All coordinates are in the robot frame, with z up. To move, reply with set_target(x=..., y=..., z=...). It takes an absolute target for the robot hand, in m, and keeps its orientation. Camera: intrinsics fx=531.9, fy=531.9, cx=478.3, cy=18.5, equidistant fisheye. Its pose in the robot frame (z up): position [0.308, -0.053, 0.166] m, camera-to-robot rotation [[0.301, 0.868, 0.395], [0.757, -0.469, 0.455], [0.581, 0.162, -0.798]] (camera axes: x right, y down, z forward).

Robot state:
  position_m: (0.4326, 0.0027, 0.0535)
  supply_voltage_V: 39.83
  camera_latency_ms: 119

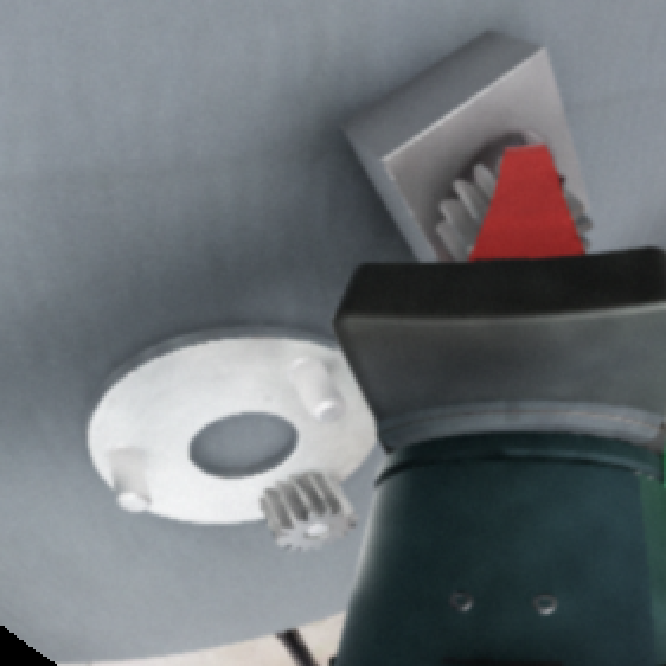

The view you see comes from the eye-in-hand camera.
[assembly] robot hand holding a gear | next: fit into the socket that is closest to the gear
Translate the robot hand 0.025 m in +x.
set_target(x=0.4576, y=0.0027, z=0.0535)
